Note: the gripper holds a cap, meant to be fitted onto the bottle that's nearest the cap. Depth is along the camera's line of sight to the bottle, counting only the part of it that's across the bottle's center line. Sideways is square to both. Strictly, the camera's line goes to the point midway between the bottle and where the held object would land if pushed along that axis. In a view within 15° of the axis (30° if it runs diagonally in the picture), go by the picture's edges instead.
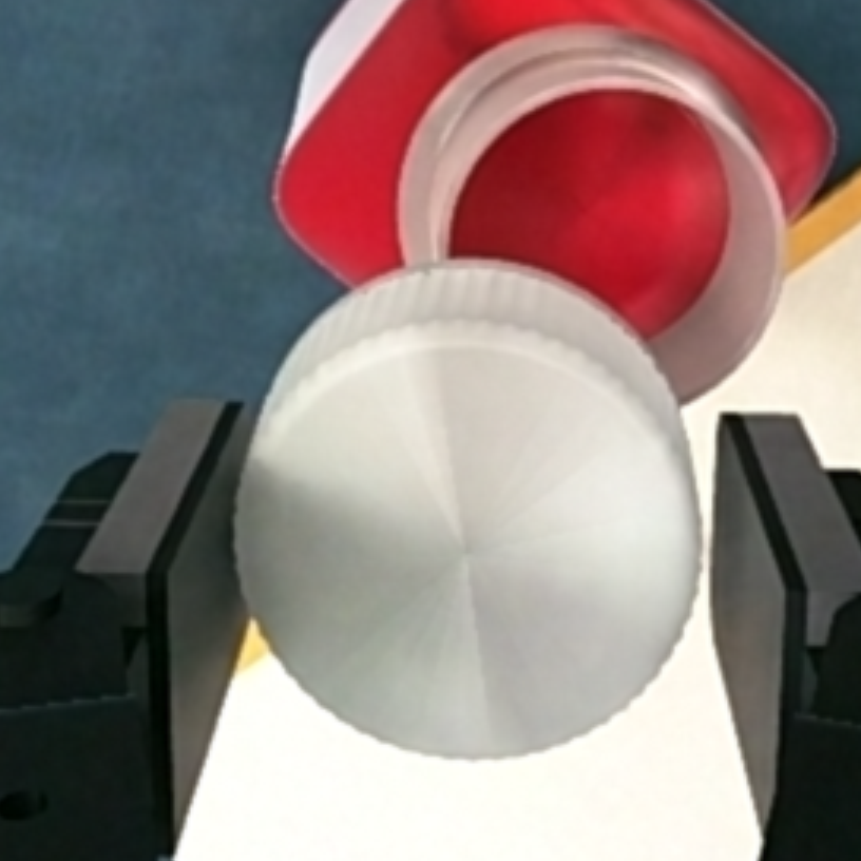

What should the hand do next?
Tilt the cap's back end 6 deg right, pivoting on its leading end. Shift the cap 19.9 mm right and 12.7 mm towards the camera. Then slide it straight on.
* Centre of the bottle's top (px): [613, 253]
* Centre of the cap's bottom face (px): [474, 466]
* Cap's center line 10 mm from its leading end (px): [471, 510]
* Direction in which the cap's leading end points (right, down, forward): [0.04, -0.20, 0.98]
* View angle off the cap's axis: 23 deg
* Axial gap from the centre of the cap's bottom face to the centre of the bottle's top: 6.2 mm
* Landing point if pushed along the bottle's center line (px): [469, 444]
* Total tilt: 6 deg
